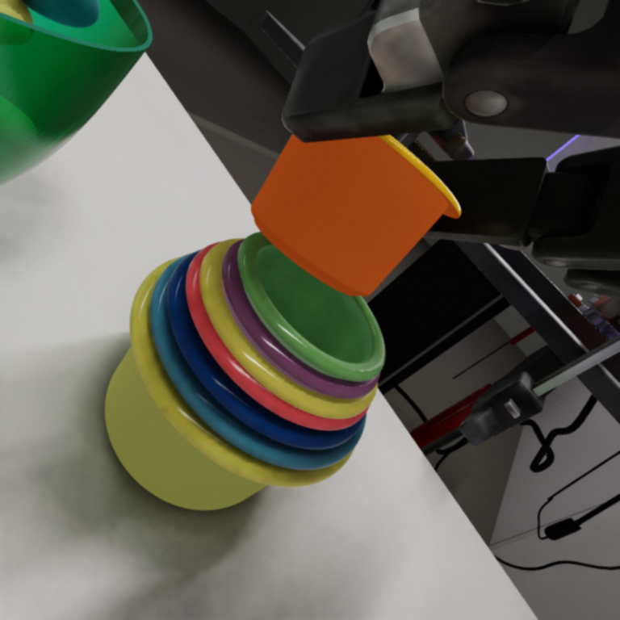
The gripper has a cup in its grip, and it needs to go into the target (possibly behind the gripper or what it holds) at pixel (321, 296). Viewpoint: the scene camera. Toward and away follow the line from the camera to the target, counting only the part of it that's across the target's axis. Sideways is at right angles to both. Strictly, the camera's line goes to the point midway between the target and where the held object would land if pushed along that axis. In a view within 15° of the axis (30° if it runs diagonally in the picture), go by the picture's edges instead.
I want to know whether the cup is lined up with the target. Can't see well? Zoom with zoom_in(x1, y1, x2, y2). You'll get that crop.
zoom_in(80, 90, 440, 450)
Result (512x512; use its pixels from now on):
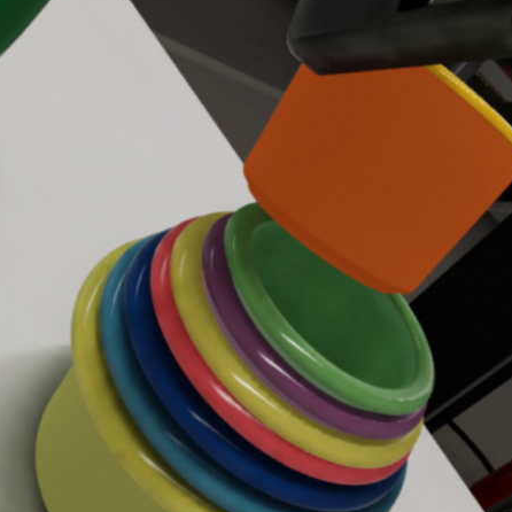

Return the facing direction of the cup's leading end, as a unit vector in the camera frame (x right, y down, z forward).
[-0.58, 0.76, 0.29]

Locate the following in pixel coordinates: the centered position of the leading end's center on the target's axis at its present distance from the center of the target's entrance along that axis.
[362, 276]

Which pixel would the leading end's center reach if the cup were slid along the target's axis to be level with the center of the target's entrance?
[306, 255]

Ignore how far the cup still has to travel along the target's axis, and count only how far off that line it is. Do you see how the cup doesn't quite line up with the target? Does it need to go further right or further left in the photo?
It needs to go further right.

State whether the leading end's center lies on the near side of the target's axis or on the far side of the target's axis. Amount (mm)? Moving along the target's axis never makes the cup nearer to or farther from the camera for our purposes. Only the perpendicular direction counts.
Far side, 1.1 mm

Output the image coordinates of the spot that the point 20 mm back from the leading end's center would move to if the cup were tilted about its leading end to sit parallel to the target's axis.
[392, 162]

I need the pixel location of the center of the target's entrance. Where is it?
[343, 294]

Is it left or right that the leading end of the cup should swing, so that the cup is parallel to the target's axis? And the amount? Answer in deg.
Left, 7.1°

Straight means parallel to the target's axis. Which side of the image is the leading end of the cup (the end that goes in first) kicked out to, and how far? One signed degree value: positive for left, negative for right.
-7.1°

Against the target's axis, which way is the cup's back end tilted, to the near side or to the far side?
Far side

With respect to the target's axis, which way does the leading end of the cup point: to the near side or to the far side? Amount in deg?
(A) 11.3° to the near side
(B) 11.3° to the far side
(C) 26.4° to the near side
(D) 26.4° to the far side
A

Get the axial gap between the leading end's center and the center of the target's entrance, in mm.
5.8 mm

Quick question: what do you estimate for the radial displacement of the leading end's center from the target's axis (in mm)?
11.2 mm
